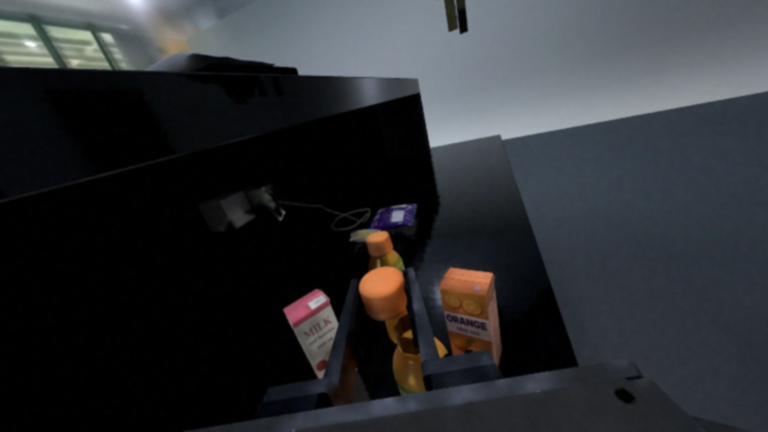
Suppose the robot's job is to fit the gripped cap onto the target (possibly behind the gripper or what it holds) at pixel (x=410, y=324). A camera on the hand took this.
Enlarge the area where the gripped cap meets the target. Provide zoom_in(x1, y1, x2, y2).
zoom_in(340, 280, 460, 400)
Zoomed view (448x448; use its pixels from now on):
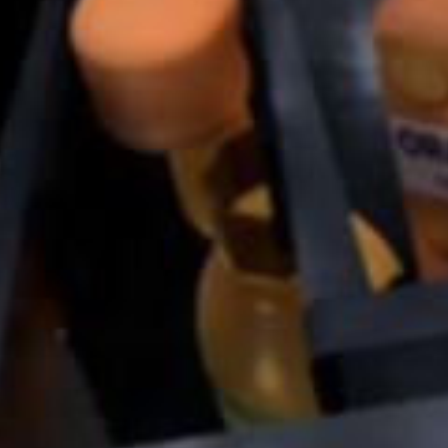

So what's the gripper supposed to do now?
Tilt the gripped cap's top 3° further from the camera, pivoting on its bottom. Shift the gripped cap 10.5 mm to the right. Then push it straight on.

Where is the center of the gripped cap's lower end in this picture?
(178, 82)

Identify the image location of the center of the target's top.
(261, 166)

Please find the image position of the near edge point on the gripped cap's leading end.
(194, 146)

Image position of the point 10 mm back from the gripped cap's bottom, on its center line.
(164, 41)

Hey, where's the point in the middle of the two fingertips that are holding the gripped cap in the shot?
(168, 21)

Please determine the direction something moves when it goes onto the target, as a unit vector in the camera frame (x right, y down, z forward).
[0.24, 0.89, 0.37]

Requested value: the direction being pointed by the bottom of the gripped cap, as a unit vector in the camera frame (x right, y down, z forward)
[0.25, 0.87, 0.43]
